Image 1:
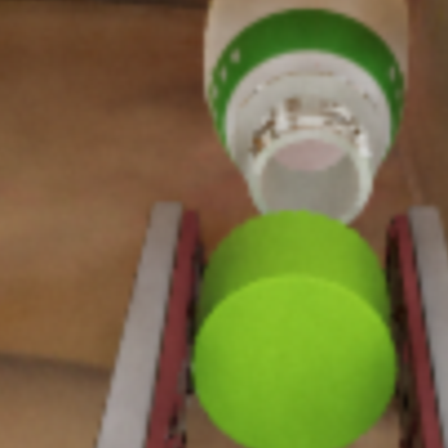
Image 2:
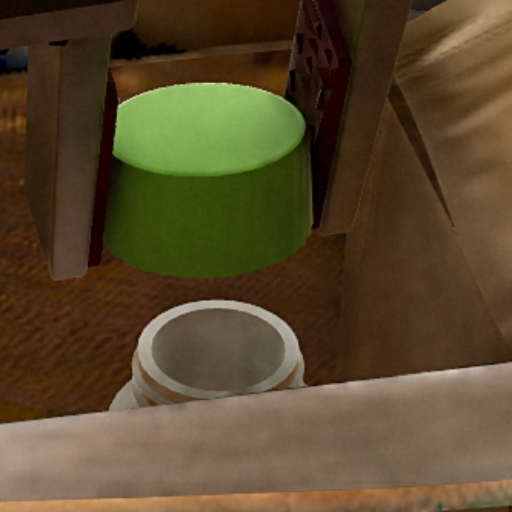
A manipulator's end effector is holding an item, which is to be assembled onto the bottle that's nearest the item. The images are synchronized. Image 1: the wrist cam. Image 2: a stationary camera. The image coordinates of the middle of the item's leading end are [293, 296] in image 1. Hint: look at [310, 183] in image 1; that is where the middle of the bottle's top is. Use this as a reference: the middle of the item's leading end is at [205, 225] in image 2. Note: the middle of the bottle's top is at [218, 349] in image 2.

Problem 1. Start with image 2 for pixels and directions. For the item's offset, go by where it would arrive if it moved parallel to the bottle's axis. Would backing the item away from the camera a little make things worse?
No
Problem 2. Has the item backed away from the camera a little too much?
No
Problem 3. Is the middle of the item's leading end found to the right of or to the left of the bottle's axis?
Left
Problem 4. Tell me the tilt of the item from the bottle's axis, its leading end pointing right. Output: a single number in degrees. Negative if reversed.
+2.3
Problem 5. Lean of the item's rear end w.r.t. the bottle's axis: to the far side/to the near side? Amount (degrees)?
Far side, 7.3°
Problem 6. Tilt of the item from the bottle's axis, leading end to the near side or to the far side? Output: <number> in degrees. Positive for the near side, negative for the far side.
+7.3
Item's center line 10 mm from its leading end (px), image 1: [294, 339]
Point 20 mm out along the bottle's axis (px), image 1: [313, 253]
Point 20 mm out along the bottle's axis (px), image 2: [220, 244]
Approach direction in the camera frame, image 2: [0.01, 0.76, 0.65]
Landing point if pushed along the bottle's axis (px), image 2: [203, 365]
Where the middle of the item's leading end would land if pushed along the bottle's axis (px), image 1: [293, 197]
